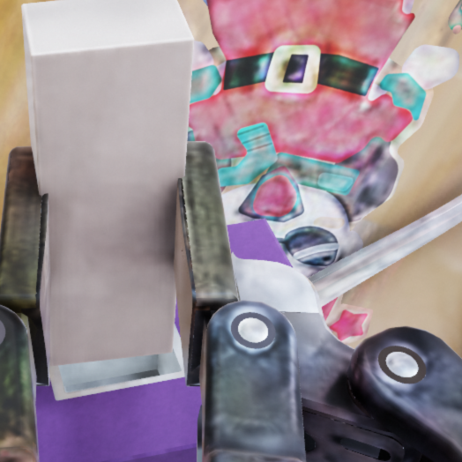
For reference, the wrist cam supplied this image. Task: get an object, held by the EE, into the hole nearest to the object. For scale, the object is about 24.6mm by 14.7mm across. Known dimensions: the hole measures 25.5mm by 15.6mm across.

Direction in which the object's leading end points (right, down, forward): [0.06, 0.78, 0.62]

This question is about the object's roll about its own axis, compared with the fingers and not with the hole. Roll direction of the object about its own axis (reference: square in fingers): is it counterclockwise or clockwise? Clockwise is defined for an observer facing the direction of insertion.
Counterclockwise
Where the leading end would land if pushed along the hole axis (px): (105, 375)
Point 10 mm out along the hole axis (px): (114, 322)

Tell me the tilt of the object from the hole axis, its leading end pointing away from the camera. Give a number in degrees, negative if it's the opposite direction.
+1
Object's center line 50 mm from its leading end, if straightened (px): (105, 140)
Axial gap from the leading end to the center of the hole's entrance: 14.6 mm
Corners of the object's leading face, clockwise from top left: (41, 309), (157, 296), (172, 353), (50, 367)

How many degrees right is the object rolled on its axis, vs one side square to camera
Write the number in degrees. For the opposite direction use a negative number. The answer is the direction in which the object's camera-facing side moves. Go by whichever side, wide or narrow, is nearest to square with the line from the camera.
+9
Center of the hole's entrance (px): (114, 352)
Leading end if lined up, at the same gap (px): (115, 308)
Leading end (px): (105, 330)

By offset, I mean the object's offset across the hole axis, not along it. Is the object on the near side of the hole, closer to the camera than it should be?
Yes

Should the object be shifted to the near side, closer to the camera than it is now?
No

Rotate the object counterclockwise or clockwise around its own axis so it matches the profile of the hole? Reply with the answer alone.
Counterclockwise

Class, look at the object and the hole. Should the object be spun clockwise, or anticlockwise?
anticlockwise
